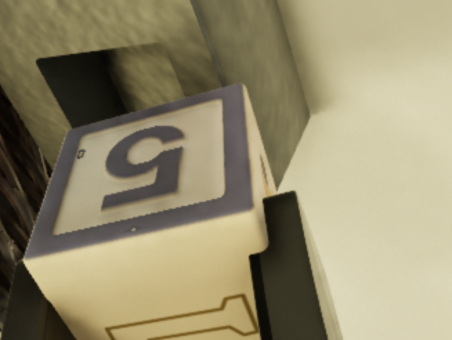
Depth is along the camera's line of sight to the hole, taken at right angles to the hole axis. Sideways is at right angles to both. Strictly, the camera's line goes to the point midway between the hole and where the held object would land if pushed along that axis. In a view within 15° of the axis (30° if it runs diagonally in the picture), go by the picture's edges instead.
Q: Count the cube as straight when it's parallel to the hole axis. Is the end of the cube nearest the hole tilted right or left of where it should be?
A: left
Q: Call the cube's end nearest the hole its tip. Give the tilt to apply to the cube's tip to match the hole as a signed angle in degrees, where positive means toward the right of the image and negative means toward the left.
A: +15.1°
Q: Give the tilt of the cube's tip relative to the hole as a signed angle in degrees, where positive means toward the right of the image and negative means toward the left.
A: -15.1°
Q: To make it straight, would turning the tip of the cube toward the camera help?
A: Yes
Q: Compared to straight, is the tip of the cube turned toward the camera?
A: No
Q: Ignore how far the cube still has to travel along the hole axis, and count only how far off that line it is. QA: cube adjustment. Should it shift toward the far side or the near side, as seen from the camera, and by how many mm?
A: Far side, 10.7 mm
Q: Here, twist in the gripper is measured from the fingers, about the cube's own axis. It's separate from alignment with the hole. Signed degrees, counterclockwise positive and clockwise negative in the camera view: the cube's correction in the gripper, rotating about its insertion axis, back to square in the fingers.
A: 2.3°
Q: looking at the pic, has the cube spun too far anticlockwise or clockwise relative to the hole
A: clockwise
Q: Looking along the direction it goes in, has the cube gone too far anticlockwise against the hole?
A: No
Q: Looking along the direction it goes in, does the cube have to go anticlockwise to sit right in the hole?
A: Yes
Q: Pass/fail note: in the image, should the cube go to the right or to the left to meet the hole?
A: To the left
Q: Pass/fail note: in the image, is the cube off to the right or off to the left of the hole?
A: Off to the right
